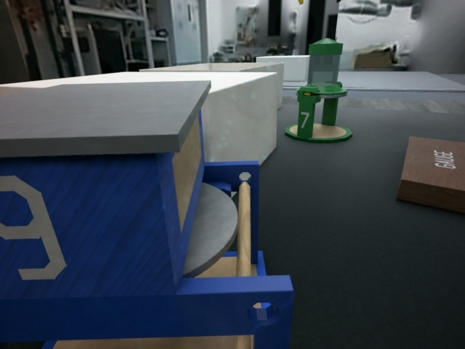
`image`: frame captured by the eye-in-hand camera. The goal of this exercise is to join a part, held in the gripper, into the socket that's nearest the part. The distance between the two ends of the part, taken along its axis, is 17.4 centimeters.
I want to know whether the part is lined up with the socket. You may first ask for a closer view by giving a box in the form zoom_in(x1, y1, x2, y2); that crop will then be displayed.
zoom_in(190, 150, 290, 250)
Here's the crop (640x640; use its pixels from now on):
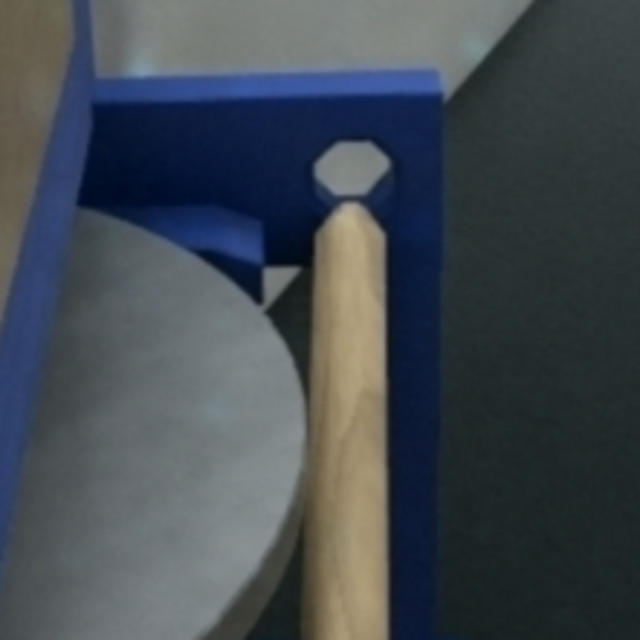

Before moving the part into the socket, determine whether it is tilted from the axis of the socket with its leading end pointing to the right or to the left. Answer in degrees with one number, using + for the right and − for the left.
5

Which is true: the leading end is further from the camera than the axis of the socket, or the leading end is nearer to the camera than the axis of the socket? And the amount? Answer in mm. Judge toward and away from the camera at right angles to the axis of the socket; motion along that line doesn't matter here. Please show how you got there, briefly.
Leading end at [350, 211], socket at [354, 181]
Gap along the axis ≈ 2.6 mm
Pushed straight in, it lands at [349, 202]
Its miss has a component of 19.9 px further from the camera
Scale that way ≈ 7.43 px/mm
Offset = 19.9 / 7.43 = 2.7 mm
Answer: further, 2.7 mm

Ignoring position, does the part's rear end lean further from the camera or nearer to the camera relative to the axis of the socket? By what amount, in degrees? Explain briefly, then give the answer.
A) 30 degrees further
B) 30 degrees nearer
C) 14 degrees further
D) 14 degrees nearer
Leading end at [350, 211]
50 mm back along its center line: [345, 546]
If it were straight, that would be at [379, 449]
The difference has a component of 102.9 px further from the camera
At about 8.61 px/mm, that's 102.9 / 8.61 = 12.0 mm
Its rear end leans asin(12.0 / 50) = 14° that way, so its leading end points nearer to the camera
Answer: C
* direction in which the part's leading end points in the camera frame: [0.04, -0.63, 0.78]
